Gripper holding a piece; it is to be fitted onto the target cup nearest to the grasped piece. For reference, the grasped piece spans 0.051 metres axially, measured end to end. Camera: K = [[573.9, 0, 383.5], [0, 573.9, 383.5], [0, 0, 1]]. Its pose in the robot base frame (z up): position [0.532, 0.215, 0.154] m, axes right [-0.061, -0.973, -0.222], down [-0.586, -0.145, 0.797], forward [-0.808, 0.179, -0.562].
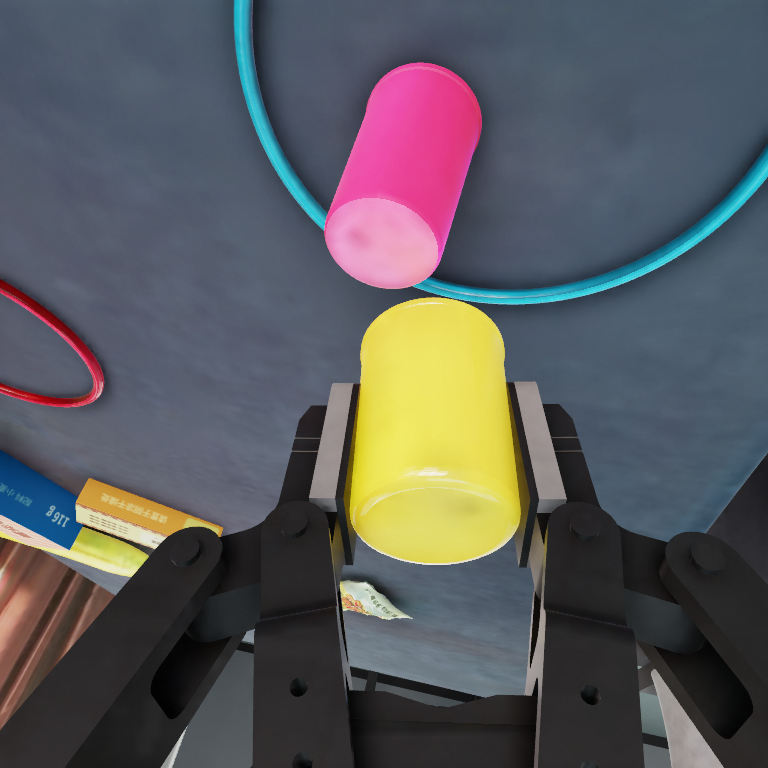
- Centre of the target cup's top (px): (380, 248)
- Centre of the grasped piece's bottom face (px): (431, 354)
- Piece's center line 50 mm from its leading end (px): (434, 522)
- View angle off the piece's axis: 42°
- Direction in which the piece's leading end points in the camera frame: [0.05, -0.71, 0.70]
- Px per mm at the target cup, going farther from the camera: 3.2
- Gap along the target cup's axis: 6.3 mm
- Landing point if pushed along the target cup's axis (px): (435, 336)
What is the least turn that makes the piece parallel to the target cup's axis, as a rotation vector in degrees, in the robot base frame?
[-11, -9, 0]
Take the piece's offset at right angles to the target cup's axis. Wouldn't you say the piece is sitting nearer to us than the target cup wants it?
No
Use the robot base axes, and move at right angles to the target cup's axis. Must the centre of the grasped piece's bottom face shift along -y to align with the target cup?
No
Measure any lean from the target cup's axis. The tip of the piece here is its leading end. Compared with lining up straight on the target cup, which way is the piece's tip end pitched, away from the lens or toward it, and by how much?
Away from the lens, 11°
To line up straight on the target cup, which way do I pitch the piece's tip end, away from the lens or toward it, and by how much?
Toward the lens, 11°
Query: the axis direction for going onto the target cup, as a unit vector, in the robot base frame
[0.00, 0.00, -1.00]
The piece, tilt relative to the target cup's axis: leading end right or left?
Left
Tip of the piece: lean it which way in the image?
Right
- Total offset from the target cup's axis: 31.5 mm
